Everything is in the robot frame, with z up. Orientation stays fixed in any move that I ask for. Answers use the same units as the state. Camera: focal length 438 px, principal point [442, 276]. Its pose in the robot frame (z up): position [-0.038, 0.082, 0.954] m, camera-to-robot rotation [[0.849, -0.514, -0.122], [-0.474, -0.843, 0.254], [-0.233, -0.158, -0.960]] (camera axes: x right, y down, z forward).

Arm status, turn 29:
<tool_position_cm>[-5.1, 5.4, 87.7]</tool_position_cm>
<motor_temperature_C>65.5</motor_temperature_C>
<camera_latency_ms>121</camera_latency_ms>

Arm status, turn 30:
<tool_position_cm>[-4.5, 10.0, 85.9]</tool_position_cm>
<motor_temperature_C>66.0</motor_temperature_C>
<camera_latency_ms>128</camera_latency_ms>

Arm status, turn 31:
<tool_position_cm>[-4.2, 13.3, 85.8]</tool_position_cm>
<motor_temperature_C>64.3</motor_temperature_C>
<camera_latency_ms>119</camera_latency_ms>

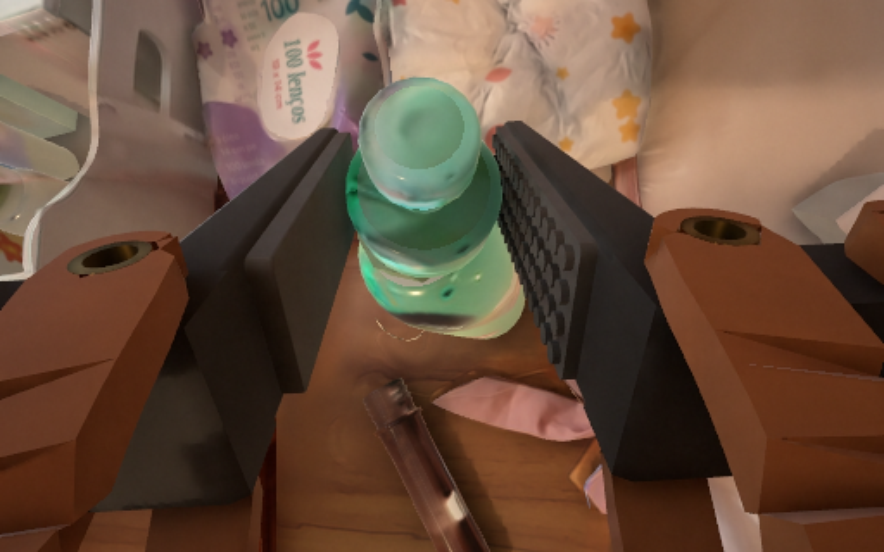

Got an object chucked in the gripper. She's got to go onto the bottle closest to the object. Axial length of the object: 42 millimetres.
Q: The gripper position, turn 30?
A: [-4.5, 10.0, 85.9]
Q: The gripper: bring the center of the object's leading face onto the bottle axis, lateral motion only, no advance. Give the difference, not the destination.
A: [-0.9, 0.6, 0.0]
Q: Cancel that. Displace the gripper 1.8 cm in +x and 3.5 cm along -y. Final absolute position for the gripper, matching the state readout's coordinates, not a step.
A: [-2.4, 9.8, 85.8]
